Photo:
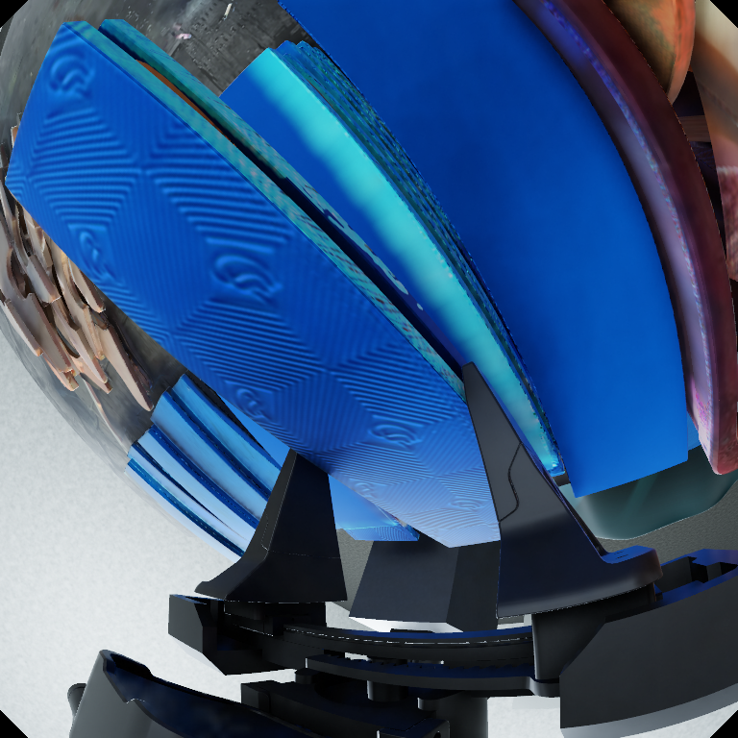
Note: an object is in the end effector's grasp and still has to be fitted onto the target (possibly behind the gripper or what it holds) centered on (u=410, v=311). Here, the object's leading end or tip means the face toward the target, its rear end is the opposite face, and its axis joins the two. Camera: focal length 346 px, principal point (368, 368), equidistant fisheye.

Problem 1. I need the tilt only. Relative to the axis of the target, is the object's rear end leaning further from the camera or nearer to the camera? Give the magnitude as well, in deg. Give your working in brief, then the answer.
If it were straight, the object would be seen about 39° from end-on
It's seen about 47° from end-on
Its rear end leans 47 - 39 = 8° further from the camera, so its leading end points nearer to the camera
Final answer: further, 8°
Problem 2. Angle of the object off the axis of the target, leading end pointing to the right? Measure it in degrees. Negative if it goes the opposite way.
-12
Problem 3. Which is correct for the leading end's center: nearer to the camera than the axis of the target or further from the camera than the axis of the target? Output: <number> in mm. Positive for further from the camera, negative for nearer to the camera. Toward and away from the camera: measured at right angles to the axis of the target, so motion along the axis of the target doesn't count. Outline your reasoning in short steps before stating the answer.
Leading end at (380, 372), target at (410, 311)
Gap along the axis ≈ 49.0 mm
Pushed straight on, it lands at (405, 313)
Its miss has a component of 3.5 px further from the camera
Scale that way ≈ 1.84 px/mm
Offset = 3.5 / 1.84 = 1.9 mm
Final answer: 1.9
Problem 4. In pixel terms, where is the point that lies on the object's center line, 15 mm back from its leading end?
(376, 405)
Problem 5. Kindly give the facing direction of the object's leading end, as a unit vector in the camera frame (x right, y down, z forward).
[0.11, -0.72, 0.68]
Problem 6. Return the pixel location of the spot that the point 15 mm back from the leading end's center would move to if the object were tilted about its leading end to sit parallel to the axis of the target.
(369, 399)
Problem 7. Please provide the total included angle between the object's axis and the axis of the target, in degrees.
14°
